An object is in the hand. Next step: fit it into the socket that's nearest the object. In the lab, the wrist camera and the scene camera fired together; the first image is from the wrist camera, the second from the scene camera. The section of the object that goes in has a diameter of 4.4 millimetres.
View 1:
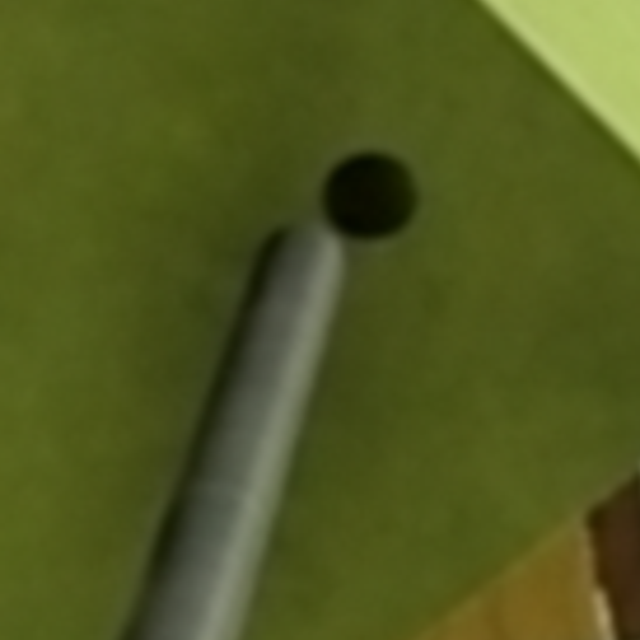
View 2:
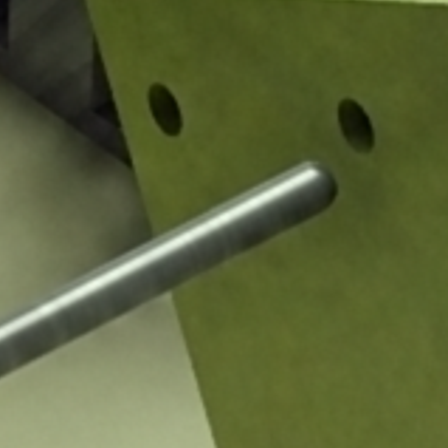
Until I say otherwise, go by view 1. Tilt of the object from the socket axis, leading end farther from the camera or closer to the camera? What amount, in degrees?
Farther, 3 deg
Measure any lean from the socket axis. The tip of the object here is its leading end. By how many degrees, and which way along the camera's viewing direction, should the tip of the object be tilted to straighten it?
3° toward the camera
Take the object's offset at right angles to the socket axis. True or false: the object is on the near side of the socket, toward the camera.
False
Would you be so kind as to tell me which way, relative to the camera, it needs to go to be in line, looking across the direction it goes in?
Toward the camera
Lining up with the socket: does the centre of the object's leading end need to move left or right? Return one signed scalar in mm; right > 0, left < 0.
3.6
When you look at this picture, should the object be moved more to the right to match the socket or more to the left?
right
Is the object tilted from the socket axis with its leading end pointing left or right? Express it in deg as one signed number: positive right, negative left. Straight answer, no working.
9
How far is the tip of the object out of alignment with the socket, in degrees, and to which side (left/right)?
9 degrees, right
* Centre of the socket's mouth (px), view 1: [370, 196]
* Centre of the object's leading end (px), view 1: [305, 249]
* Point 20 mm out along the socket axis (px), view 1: [394, 389]
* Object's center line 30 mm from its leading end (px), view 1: [206, 552]
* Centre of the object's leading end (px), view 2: [333, 177]
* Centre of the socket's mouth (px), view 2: [355, 126]
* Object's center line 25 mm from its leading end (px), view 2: [78, 308]
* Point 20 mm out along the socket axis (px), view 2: [161, 210]
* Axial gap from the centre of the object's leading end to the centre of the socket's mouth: 2.7 mm
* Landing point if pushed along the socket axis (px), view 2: [359, 166]
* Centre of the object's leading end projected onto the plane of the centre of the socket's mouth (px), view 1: [303, 225]
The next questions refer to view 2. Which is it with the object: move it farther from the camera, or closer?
Move it closer to the camera, 2.1 mm.
